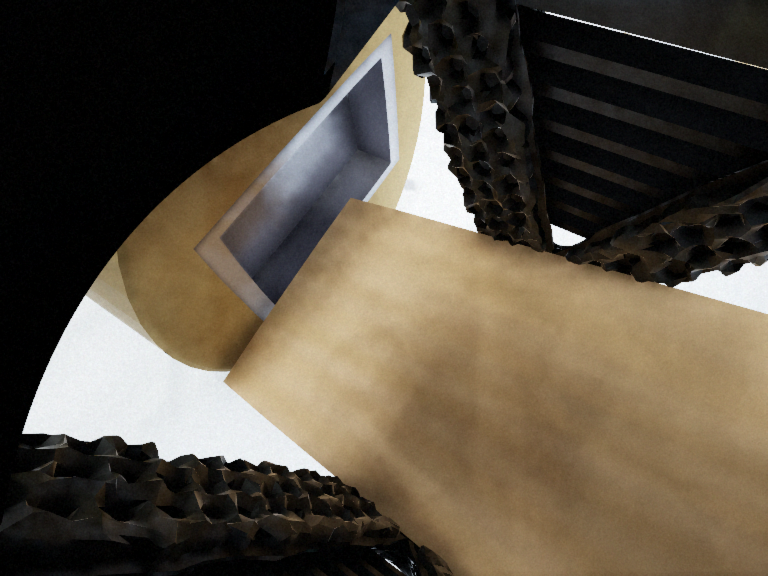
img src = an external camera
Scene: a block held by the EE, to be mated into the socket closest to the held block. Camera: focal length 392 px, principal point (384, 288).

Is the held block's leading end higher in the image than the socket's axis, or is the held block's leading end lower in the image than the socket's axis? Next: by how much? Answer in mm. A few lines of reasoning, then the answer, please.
Leading end at (322, 309), socket at (326, 190)
Gap along the axis ≈ 6.3 mm
Pushed straight in, it lands at (303, 298)
Its miss has a component of 106.4 px down in the image
Scale that way ≈ 4.04 px/mm
Offset = 106.4 / 4.04 = 26.3 mm
So: lower, 26.3 mm

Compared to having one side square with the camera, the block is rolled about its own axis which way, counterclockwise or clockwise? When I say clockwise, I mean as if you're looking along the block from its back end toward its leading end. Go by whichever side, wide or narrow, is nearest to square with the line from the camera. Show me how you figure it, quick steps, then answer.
Across its leading end, its midline runs from (264, 397) to (373, 231)
Square to the camera, that would run from (273, 400) to (367, 225)
So it's rolled about 8° clockwise
So: clockwise

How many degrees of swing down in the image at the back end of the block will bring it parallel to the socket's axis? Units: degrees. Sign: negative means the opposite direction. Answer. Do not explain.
+4

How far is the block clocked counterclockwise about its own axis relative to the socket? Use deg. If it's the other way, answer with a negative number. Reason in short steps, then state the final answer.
Across its leading end, its midline runs from (264, 397) to (373, 231)
Matched to the socket, that would run from (257, 394) to (377, 238)
So it's rolled about 6° counterclockwise
So: +6

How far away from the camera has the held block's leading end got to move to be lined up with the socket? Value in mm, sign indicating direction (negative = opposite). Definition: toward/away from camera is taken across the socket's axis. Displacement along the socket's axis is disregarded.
-14.4

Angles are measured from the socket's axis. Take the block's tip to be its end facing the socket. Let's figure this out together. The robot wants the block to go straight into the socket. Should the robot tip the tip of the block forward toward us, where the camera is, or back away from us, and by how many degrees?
Forward toward us, 16 degrees.
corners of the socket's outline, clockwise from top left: (381, 55), (391, 163), (278, 310), (217, 237)
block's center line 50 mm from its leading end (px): (501, 404)
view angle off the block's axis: 51 degrees
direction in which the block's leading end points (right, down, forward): [-0.77, -0.33, 0.54]
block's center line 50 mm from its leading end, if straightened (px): (501, 412)
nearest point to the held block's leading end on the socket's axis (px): (349, 201)
